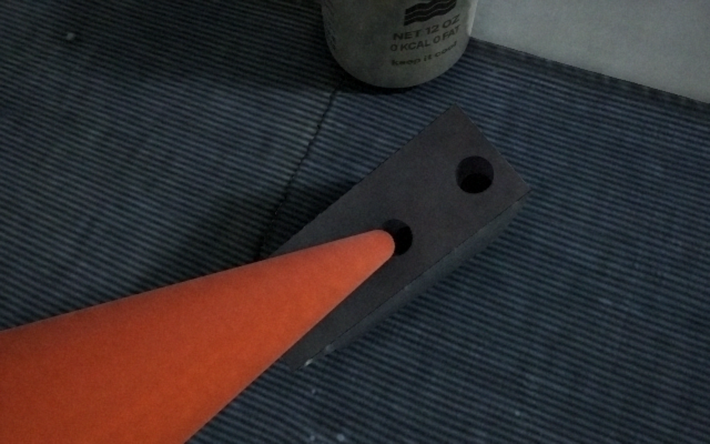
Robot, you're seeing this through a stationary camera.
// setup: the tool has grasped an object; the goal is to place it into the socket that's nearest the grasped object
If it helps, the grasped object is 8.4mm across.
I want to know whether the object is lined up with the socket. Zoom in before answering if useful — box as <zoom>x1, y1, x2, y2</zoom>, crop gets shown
<zoom>300, 180, 420, 300</zoom>
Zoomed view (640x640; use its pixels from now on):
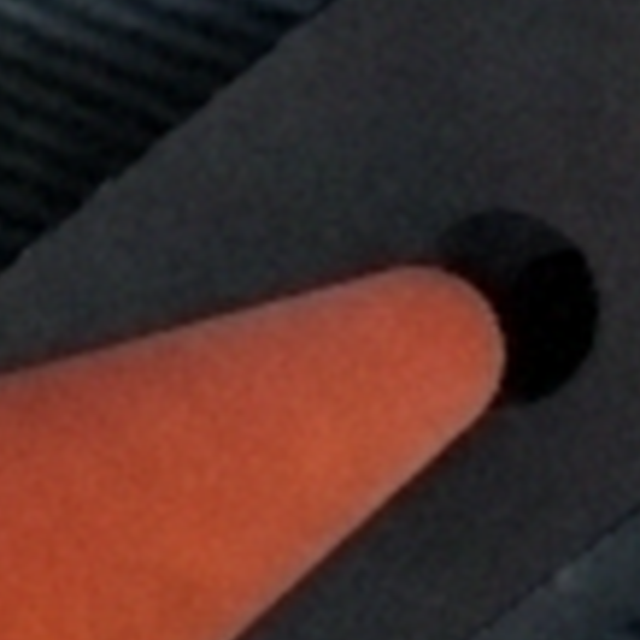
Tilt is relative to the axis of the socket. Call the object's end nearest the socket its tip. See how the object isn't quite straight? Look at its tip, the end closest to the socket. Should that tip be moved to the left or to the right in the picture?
Right
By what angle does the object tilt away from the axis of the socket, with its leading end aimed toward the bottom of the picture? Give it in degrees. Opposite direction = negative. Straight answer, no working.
-6
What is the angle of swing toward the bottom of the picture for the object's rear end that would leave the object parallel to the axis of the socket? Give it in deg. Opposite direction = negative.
-6
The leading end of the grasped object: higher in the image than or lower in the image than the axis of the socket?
lower
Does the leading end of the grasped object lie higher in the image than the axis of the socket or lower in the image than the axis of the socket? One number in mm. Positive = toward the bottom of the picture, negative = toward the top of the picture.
2
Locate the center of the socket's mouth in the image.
[500, 308]
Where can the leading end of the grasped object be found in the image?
[419, 352]
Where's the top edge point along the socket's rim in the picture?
[499, 209]
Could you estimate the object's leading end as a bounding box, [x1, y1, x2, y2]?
[335, 266, 504, 438]
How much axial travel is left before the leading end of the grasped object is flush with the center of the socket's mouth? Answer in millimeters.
Unclear from nearly end-on: about 1 to 15 mm. A side view would help.
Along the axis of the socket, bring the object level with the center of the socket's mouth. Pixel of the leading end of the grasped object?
[432, 354]
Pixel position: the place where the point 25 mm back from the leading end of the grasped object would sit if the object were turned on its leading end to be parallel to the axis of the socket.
[286, 326]
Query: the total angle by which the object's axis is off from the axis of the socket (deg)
8
